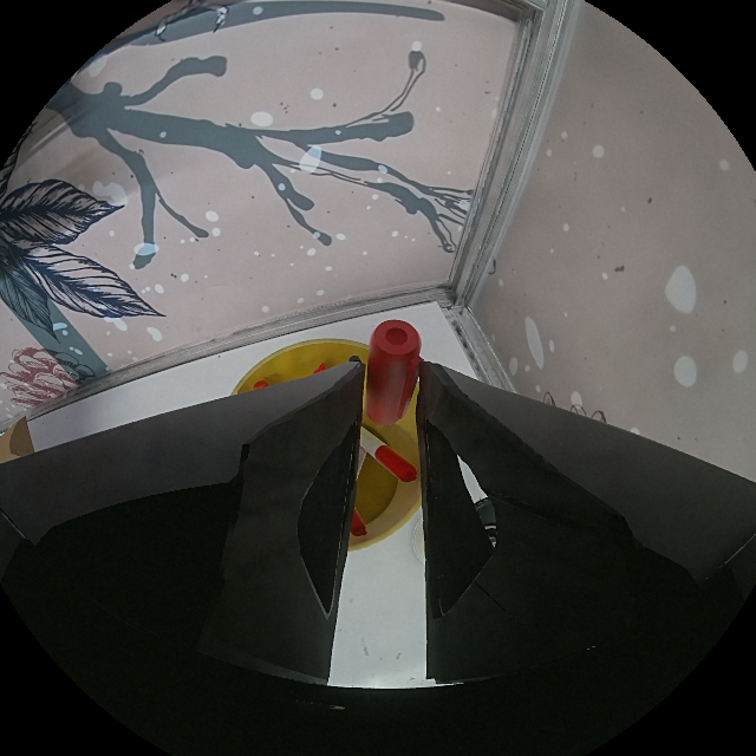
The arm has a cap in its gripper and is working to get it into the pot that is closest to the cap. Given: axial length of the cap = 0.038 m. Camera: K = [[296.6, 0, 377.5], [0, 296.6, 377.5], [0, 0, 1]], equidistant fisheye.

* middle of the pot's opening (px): (323, 435)
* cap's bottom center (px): (384, 407)
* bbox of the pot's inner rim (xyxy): [220, 341, 434, 549]
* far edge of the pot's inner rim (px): (318, 341)
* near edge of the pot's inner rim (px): (335, 549)
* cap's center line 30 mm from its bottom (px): (393, 356)
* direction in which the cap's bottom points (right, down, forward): [-0.05, 0.51, 0.86]
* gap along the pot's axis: 52 mm
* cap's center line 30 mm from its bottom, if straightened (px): (394, 361)
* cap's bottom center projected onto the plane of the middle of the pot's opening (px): (376, 446)
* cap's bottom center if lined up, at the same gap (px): (307, 391)

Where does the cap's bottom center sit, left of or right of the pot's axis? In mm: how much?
right, 26 mm

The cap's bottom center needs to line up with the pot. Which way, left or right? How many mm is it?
left, 26 mm

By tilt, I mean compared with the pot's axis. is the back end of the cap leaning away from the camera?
yes

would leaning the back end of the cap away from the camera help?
no

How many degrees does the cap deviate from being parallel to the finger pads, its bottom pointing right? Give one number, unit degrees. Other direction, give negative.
-3

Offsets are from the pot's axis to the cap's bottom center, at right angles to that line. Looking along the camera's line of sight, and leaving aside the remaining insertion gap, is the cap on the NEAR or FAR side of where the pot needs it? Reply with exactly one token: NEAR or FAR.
NEAR
